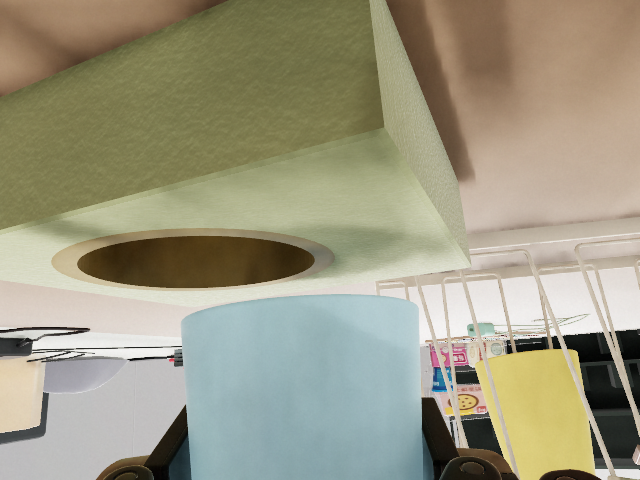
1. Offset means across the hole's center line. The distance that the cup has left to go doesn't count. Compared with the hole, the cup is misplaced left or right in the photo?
Right
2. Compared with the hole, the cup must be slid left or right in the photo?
Left
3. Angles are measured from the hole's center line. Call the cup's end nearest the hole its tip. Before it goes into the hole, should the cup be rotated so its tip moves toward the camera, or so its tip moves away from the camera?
It should be rotated so its tip moves toward the camera.
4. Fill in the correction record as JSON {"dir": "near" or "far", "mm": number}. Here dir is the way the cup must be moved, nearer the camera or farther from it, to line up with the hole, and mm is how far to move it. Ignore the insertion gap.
{"dir": "far", "mm": 7.4}
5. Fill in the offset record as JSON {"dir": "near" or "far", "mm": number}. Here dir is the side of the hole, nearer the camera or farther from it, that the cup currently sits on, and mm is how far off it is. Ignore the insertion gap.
{"dir": "near", "mm": 7.4}
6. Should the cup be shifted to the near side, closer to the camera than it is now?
No
